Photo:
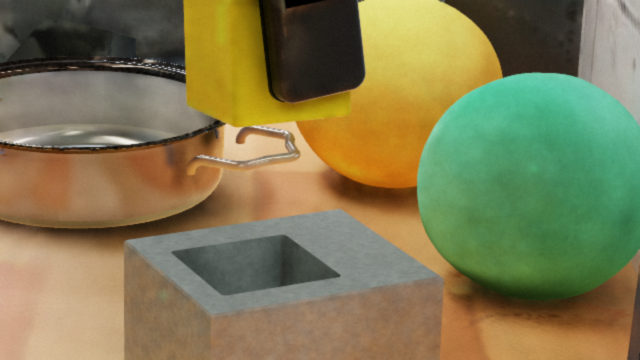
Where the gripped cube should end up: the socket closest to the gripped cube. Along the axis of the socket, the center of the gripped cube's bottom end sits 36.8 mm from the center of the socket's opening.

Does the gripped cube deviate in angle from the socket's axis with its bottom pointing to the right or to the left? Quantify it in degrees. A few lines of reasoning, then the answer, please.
Bottom at (267, 111)
10 mm back along its center line: (266, 68)
If it were straight, that would be at (268, 69)
The difference has a component of 1.7 px to the left
At about 4.37 px/mm, that's 1.7 / 4.37 = 0.4 mm
Its rear end leans asin(0.4 / 10) = 2° that way, so its bottom points to the right
So: right, 2 degrees

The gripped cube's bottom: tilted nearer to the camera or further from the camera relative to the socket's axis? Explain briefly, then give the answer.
Bottom at (267, 111)
10 mm back along its center line: (266, 68)
If it were straight, that would be at (268, 69)
The difference has a component of 1.2 px further from the camera
At about 1.19 px/mm, that's 1.2 / 1.19 = 1.0 mm
Its rear end leans asin(1.0 / 10) = 6° that way, so its bottom points nearer to the camera
So: nearer

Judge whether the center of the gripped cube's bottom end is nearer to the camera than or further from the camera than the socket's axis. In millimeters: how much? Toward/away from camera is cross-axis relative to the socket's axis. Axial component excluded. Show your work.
Bottom at (267, 111), socket at (254, 263)
Gap along the axis ≈ 36.8 mm
Pushed straight in, it lands at (264, 260)
Its miss has a component of 3.2 px further from the camera
Scale that way ≈ 1.54 px/mm
Offset = 3.2 / 1.54 = 2.1 mm
So: further, 2.1 mm

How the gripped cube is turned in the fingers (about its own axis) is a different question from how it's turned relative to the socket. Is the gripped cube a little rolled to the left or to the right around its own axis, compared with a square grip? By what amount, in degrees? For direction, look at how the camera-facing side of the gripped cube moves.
left, 3 degrees

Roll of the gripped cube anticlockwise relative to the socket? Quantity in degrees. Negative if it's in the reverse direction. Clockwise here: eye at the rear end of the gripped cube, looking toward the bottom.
-2
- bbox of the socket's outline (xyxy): [169, 234, 342, 296]
